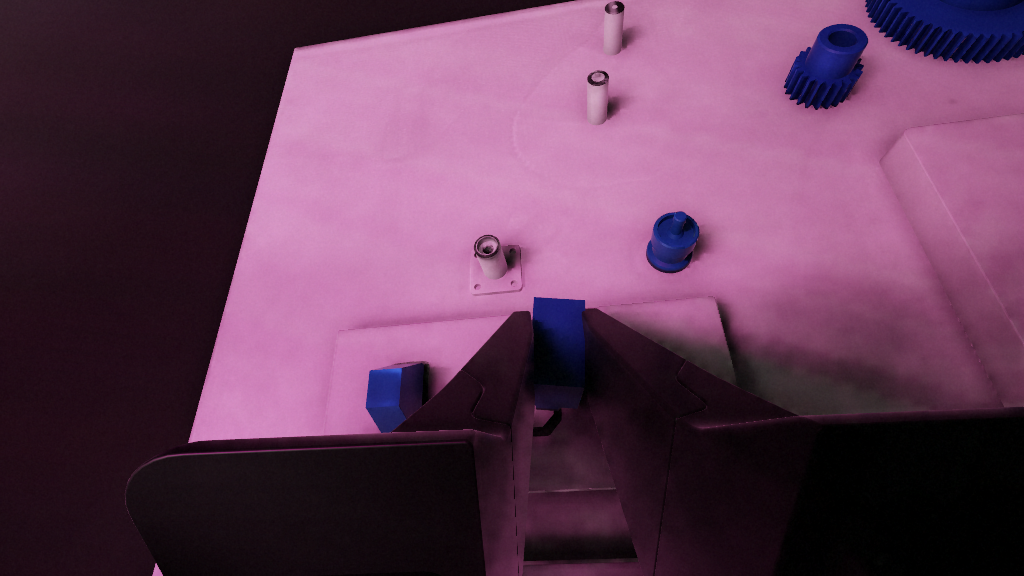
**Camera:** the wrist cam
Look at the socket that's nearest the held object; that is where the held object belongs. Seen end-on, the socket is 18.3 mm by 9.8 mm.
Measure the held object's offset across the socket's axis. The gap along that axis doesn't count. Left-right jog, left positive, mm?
5 mm

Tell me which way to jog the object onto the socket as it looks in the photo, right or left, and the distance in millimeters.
Left, 5 millimeters

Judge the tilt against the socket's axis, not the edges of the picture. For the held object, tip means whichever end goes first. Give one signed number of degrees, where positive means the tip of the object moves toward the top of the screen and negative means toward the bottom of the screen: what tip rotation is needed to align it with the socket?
4.7

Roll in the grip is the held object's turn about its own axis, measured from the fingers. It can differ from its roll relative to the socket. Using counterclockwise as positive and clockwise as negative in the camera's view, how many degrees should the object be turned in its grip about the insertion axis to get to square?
+6.9°

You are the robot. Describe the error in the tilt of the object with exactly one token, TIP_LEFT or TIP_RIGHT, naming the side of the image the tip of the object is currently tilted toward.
TIP_LEFT

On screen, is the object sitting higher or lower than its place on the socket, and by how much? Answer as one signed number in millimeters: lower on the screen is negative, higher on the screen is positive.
+3 mm

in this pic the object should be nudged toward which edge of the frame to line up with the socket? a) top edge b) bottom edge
b

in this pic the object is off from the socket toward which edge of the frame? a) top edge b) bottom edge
a

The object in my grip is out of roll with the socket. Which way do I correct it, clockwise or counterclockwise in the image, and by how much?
Counterclockwise, by 6.5°.
